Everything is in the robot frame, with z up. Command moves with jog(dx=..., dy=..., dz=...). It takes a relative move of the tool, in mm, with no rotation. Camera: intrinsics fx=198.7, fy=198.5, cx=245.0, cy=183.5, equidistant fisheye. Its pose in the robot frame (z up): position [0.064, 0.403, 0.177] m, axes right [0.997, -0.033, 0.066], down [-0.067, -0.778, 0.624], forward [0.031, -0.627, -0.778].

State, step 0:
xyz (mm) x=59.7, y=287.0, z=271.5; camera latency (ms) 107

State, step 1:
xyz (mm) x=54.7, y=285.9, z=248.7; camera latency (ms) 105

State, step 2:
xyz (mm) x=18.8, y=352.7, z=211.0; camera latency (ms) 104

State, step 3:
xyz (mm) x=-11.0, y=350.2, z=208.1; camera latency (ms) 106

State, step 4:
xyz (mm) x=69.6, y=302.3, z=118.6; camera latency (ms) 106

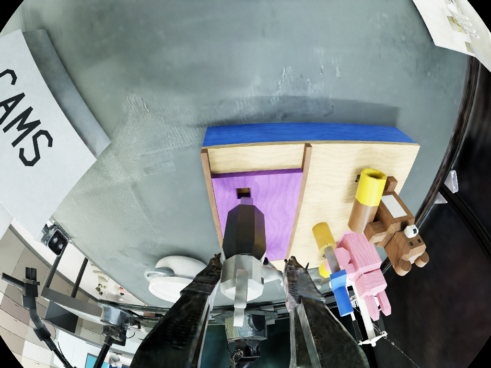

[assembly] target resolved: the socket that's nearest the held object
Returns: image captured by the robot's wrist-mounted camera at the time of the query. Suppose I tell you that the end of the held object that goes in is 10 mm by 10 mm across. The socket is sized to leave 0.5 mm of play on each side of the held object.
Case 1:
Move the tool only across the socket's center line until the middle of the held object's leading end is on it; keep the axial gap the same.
jog(dx=-2.0, dy=4.4, dz=0.0)
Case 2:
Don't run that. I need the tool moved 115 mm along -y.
jog(dx=0.0, dy=-115.0, dz=0.0)
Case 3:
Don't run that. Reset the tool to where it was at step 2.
jog(dx=-50.8, dy=50.4, dz=92.4)
